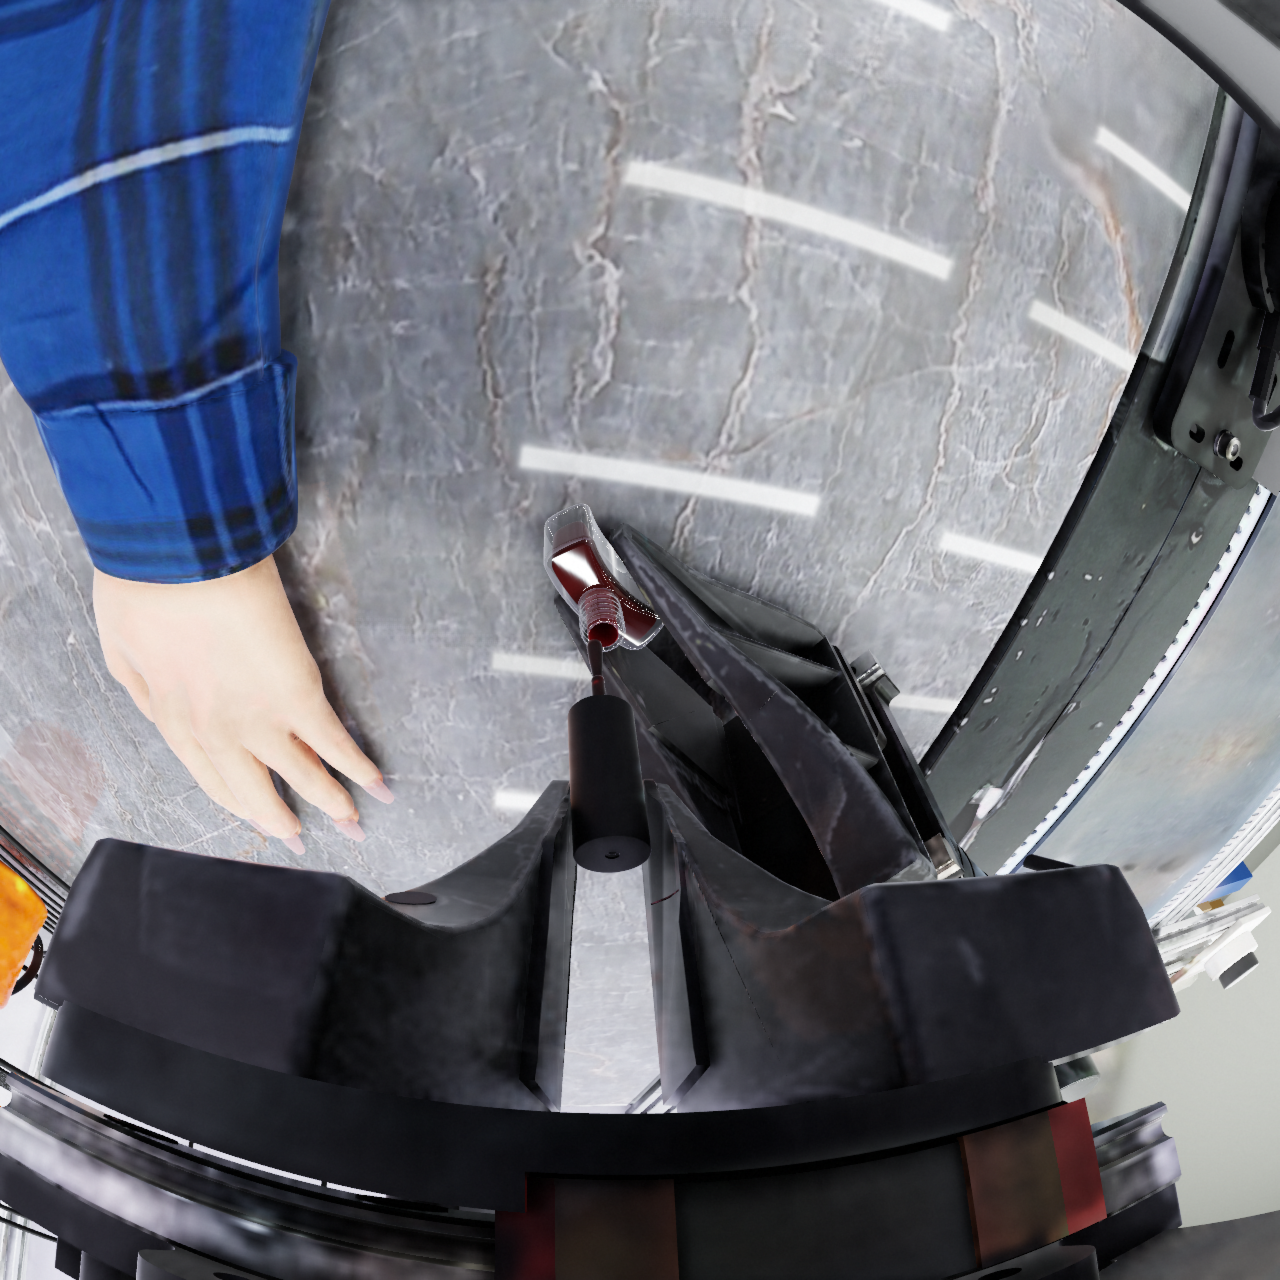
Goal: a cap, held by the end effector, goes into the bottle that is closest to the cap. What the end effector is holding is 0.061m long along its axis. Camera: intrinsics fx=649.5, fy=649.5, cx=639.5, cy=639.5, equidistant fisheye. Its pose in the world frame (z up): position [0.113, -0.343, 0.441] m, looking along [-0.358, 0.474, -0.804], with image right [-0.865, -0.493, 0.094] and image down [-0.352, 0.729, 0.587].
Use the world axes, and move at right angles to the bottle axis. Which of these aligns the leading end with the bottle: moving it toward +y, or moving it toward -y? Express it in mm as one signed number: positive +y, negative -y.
-1
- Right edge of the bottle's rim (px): (617, 634)
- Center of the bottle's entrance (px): (603, 635)
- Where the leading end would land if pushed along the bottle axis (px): (593, 635)

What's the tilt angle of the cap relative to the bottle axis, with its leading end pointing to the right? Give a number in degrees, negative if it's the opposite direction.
0
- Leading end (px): (594, 643)
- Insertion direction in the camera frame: [-0.09, -0.59, 0.80]
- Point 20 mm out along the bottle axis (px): (607, 684)

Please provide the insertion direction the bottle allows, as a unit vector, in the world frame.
[0.00, 0.00, -1.00]
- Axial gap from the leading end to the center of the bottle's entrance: 3 mm

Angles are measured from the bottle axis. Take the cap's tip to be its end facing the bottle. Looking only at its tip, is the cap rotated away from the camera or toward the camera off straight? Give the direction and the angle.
Toward the camera, 6°

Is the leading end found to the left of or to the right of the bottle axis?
Left

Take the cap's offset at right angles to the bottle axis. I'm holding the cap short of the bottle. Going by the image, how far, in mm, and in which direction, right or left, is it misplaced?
2 mm, left
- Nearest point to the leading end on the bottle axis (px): (603, 642)
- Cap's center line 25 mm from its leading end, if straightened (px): (598, 709)

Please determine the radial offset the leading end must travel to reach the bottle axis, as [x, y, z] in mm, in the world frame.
[-2.1, -1.3, 0.0]
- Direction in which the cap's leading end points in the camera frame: [-0.10, -0.66, 0.74]
